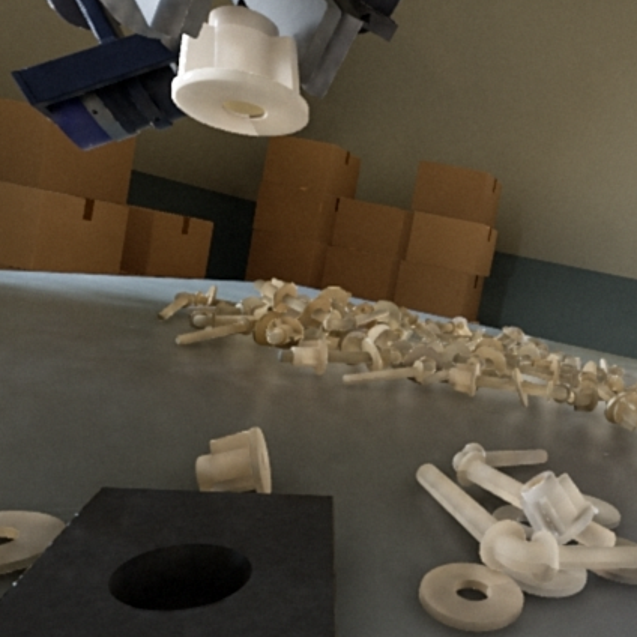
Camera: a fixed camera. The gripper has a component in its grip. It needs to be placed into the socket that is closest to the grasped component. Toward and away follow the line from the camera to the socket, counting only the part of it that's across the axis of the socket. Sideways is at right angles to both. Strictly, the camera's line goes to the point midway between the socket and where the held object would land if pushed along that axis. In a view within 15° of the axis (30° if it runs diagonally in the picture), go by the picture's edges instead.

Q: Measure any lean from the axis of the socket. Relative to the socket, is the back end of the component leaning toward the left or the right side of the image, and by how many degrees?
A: Toward the left side, 7 degrees

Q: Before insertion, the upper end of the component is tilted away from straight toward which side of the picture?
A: Left

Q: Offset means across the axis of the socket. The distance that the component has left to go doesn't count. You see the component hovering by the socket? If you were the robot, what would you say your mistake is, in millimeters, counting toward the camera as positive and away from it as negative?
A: -6.9 mm

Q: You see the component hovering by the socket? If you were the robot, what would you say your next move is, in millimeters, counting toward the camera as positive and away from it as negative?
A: +6.9 mm

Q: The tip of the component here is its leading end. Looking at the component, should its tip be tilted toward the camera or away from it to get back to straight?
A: away

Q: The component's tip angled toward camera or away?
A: toward

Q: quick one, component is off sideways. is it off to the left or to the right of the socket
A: to the left

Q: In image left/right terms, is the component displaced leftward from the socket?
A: Yes

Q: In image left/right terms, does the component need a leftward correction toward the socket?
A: No
